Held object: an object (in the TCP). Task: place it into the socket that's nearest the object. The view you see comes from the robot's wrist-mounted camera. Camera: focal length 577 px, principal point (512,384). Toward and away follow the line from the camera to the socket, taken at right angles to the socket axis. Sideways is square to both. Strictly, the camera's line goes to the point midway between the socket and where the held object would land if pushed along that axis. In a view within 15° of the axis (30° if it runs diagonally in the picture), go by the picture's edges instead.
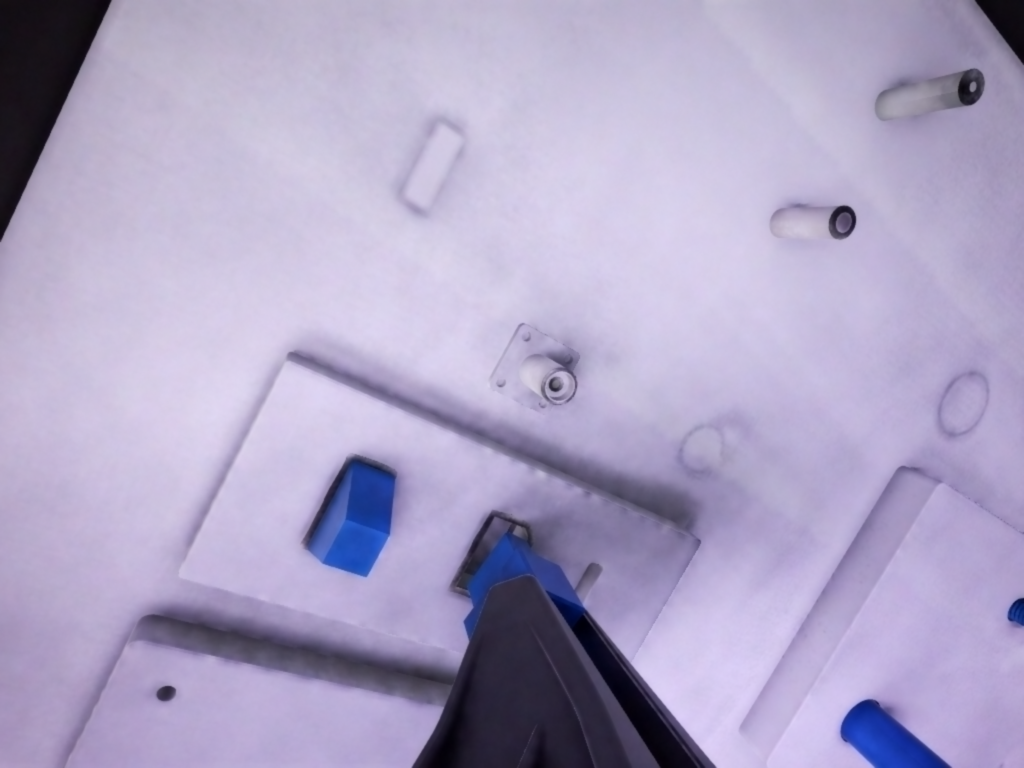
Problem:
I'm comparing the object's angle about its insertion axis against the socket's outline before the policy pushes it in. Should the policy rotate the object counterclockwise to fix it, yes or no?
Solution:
Yes.
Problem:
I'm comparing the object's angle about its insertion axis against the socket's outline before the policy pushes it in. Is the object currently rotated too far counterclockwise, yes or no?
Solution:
No.
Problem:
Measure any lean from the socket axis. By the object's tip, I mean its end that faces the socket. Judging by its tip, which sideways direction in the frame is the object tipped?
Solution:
Right
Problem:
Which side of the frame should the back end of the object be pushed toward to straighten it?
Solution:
Right
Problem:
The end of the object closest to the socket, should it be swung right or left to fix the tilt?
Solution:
It should be swung left.
